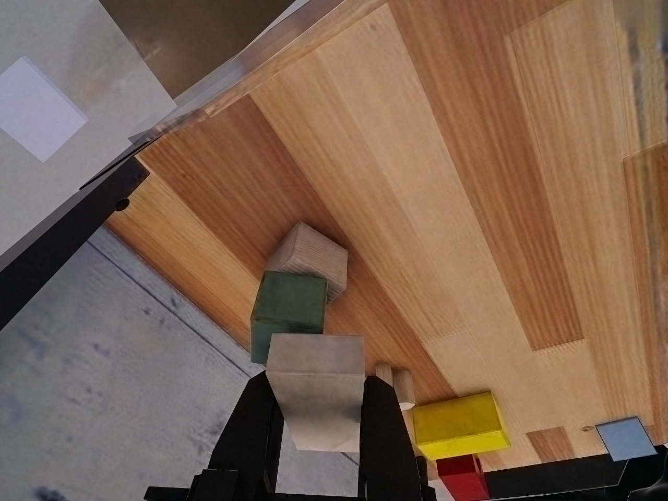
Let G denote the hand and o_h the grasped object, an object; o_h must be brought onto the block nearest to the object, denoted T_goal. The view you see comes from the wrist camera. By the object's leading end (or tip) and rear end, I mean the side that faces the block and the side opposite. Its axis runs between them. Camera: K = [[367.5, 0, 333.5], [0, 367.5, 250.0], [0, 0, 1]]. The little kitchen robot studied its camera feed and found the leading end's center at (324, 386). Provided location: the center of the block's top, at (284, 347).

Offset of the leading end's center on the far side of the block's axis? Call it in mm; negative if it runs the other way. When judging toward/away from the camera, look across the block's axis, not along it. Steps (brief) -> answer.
Leading end at (324, 386), block at (284, 347)
Gap along the axis ≈ 8.5 mm
Pushed straight on, it lands at (326, 368)
Its miss has a component of 16.4 px to the far side
Scale that way ≈ 1.41 px/mm
Offset = 16.4 / 1.41 = 11.6 mm
Final answer: 11.6
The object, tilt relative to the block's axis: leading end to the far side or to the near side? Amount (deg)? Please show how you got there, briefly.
If it were straight, the object would be seen about 59° from end-on
It's seen about 69° from end-on
Its rear end leans 69 - 59 = 10° to the far side, so its leading end points to the near side
Final answer: Near side, 10 degrees
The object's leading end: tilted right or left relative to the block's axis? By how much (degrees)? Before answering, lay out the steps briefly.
Leading end at (324, 386)
10 mm back along its center line: (323, 412)
If it were straight, that would be at (322, 410)
The difference has a component of 0.6 px right
At about 2.55 px/mm, that's 0.6 / 2.55 = 0.2 mm
Its rear end leans asin(0.2 / 10) = 1° that way, so its leading end points left
Final answer: Left, 1 degree
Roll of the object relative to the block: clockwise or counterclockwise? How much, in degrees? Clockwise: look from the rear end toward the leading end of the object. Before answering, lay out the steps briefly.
Across its leading end, its midline runs from (289, 385) to (360, 388)
Matched to the block, that would run from (288, 383) to (360, 390)
So it's rolled about 9° counterclockwise
Final answer: Counterclockwise, 9 degrees
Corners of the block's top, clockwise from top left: (248, 318), (324, 328), (316, 372), (249, 364)
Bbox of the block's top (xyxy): [248, 318, 324, 372]
